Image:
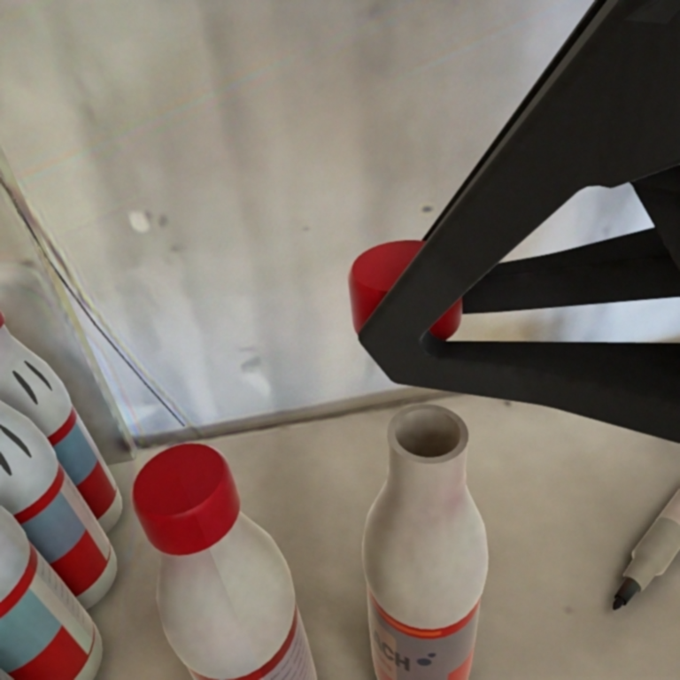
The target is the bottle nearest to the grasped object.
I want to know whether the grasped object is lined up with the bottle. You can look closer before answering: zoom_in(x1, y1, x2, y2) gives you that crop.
zoom_in(300, 210, 620, 530)
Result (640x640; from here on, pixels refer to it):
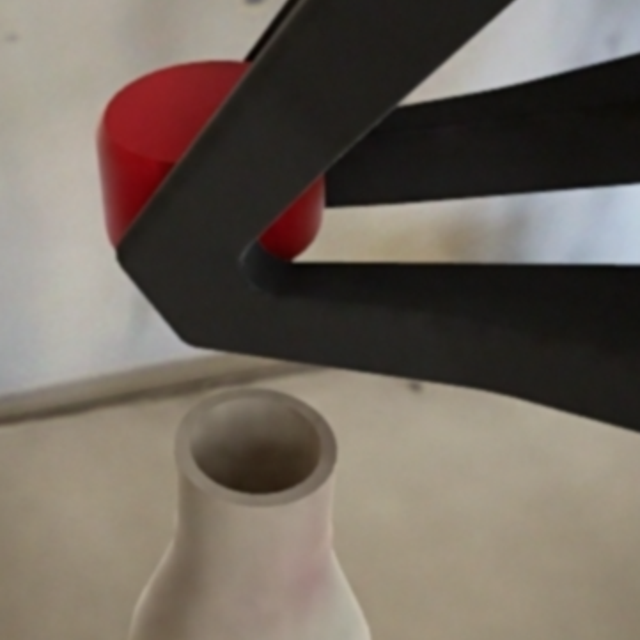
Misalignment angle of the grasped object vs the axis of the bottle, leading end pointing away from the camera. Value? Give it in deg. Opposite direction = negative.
1
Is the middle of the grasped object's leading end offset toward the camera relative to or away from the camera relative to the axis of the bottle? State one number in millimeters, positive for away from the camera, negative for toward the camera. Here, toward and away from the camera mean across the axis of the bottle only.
4
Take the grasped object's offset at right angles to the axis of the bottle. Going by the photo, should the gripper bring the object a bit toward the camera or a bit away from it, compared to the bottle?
A bit toward the camera, 4 mm.
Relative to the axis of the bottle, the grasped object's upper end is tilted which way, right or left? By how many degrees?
left, 3°
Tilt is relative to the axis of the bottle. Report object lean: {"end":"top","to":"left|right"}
{"end":"top","to":"left"}
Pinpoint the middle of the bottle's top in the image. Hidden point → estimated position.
[254, 443]
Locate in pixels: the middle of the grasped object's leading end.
[212, 216]
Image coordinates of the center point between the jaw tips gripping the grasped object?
[192, 226]
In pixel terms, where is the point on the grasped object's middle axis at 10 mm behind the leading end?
[207, 142]
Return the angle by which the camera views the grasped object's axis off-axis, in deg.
55°
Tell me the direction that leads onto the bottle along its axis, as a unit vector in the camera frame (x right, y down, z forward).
[0.08, 0.80, 0.59]
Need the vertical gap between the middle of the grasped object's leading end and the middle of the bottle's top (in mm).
34 mm
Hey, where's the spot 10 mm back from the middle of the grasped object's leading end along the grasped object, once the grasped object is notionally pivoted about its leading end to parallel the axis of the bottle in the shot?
[212, 141]
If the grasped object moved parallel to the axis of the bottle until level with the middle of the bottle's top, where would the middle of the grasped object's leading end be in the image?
[213, 420]
